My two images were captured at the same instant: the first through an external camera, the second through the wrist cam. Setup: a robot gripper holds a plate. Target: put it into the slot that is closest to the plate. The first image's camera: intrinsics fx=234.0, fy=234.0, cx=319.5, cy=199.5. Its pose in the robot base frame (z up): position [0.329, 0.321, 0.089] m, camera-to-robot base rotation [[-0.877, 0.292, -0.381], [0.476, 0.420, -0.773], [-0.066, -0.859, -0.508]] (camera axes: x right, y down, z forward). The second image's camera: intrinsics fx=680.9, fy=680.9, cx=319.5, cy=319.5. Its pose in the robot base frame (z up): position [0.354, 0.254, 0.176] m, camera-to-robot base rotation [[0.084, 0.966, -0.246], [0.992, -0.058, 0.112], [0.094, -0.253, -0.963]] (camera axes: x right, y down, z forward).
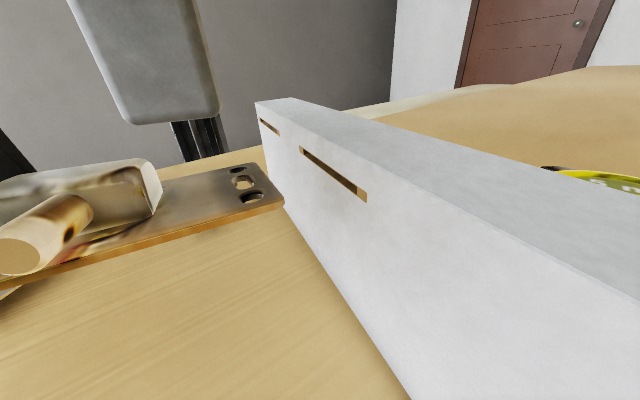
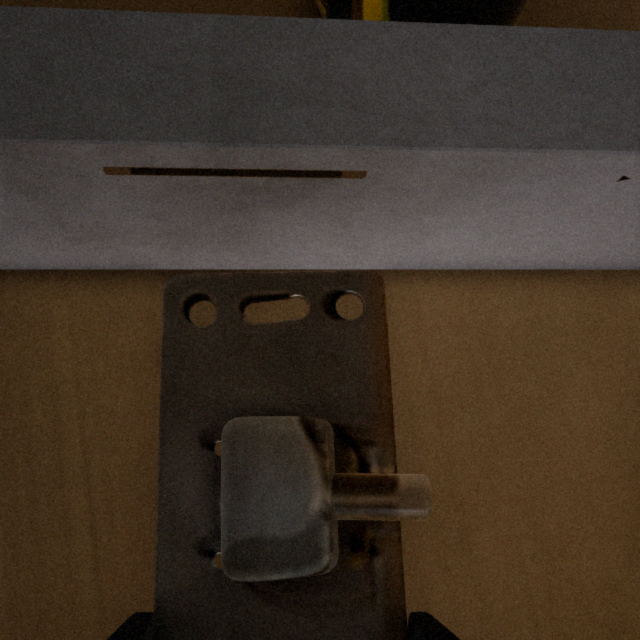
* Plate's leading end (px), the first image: (268, 177)
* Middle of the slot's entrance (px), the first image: (324, 167)
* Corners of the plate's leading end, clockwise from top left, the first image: (255, 161), (289, 197), (290, 204), (256, 165)
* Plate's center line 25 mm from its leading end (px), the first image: (171, 201)
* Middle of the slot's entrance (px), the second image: (237, 172)
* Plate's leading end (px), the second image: (272, 270)
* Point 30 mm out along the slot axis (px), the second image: (238, 326)
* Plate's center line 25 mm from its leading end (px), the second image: (275, 411)
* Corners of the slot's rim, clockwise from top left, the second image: (128, 167), (343, 171), (341, 177), (130, 174)
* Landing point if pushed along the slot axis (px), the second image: (270, 163)
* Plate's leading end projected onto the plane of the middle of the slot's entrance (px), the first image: (333, 162)
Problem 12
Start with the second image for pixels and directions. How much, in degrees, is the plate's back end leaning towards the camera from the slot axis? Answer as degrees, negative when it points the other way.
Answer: 0
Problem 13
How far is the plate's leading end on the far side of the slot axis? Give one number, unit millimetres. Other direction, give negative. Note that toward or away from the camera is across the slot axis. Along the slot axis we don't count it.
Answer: -3.9
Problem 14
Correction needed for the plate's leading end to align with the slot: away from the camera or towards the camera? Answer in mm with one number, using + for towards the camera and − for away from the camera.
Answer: -3.9
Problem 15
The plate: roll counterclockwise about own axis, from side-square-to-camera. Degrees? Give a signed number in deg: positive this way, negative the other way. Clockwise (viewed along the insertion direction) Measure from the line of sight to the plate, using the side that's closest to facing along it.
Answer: 4
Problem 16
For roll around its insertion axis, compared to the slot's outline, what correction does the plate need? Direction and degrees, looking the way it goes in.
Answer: Clockwise 6°
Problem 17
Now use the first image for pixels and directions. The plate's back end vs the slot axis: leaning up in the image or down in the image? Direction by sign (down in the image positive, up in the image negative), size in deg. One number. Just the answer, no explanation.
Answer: 0
